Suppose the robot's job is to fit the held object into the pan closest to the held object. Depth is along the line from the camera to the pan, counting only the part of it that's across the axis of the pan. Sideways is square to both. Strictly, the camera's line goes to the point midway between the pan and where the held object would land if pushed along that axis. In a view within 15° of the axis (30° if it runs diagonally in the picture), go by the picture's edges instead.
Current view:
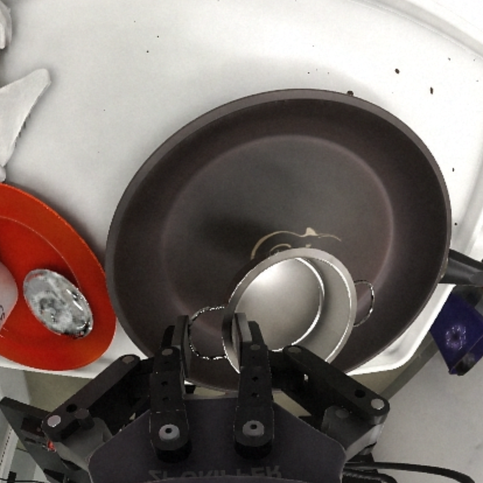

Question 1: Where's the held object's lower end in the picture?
(276, 306)
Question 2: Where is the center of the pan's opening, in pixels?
(300, 294)
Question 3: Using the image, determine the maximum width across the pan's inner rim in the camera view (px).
343 px
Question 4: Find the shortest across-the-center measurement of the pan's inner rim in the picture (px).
281 px
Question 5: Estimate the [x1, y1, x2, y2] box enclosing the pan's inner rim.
[114, 100, 447, 392]
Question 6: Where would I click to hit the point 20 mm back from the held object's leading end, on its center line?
(288, 316)
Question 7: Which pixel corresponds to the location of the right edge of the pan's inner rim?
(447, 234)
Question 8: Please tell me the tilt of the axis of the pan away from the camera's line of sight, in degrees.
43.7 degrees
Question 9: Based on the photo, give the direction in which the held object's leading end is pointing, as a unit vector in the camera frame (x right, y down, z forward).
[-0.28, -0.22, 0.94]
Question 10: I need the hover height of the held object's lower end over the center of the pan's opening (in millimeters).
21.5 mm
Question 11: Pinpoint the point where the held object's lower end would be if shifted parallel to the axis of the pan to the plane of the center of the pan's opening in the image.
(271, 288)
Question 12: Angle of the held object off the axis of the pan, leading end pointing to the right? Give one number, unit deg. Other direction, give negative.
-17.4
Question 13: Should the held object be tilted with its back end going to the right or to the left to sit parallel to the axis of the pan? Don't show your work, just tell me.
left
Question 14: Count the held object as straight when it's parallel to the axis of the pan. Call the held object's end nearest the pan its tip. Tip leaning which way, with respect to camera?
Away from the camera.
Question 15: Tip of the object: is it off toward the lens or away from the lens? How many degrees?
Away from the lens, 15.5°
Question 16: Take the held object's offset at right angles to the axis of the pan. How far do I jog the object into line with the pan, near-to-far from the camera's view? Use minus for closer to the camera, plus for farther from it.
+17.8 mm
